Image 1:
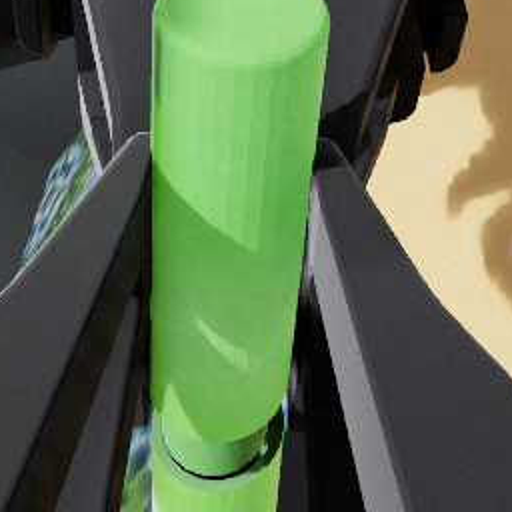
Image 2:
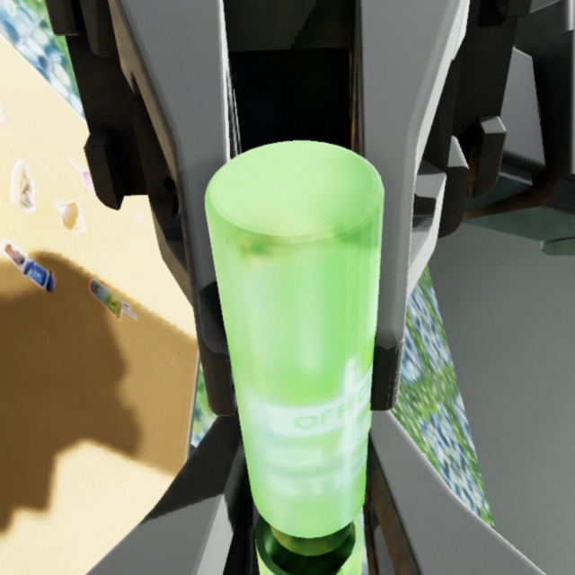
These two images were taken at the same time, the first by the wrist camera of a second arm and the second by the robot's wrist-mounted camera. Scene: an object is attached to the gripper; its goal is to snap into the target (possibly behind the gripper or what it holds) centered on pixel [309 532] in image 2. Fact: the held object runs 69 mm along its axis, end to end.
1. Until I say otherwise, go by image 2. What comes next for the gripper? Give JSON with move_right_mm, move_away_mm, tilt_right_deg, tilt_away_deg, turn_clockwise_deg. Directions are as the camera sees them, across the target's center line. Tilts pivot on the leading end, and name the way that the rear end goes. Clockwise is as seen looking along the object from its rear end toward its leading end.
{"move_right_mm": -0.3, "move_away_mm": -1.8, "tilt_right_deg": 1, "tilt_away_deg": 1, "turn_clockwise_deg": 0}
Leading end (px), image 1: (215, 420)
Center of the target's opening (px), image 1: (218, 419)
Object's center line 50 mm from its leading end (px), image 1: (233, 139)
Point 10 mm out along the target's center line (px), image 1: (220, 373)
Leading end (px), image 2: (311, 514)
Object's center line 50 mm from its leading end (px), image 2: (300, 309)
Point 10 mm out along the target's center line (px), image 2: (308, 502)
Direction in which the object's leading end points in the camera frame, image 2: [0.05, 0.73, 0.68]
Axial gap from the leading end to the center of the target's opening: 2.8 mm
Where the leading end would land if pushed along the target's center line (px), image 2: (311, 523)
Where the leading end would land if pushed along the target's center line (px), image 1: (214, 432)
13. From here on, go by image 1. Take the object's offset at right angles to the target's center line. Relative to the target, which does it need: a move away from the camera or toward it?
away
